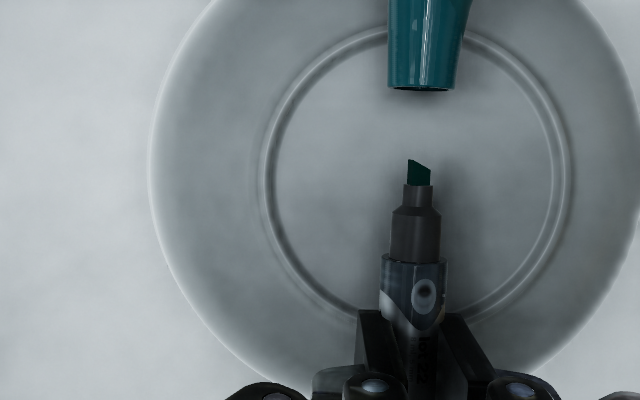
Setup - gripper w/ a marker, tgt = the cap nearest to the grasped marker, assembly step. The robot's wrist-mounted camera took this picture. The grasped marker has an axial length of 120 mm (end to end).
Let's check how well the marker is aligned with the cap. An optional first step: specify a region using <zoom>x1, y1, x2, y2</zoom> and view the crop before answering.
<zoom>240, 70, 530, 360</zoom>
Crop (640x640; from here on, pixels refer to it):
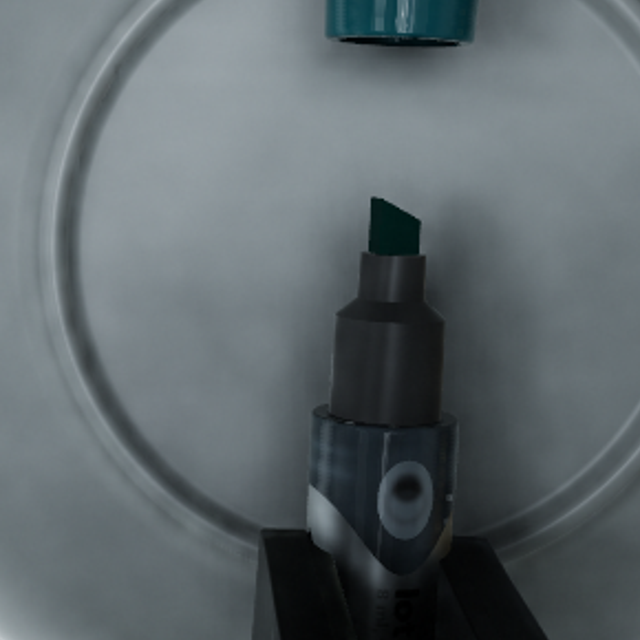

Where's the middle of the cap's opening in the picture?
[398, 41]

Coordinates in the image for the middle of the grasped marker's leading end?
[389, 197]

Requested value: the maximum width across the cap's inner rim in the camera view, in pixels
125 px

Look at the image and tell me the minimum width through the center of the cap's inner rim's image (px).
9 px

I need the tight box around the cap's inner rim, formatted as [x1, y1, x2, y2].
[336, 37, 461, 46]

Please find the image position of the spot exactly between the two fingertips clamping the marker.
[365, 609]

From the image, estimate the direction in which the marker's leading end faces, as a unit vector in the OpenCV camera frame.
[0.04, -0.99, -0.10]

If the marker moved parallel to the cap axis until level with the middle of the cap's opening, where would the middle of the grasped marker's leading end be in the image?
[399, 40]

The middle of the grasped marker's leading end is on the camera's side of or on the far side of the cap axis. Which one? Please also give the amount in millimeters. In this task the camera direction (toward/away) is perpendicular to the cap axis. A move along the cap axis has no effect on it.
Hard to tell from this view: probably between 4 mm to the camera's side and 11 mm to the far side. I'd look again from closer, or from another side.

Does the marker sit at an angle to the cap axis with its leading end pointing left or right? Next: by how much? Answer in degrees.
Left, 1°

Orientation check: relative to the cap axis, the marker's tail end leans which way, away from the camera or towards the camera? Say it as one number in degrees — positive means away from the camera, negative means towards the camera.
0

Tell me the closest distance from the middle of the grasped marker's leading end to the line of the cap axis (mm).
2 mm
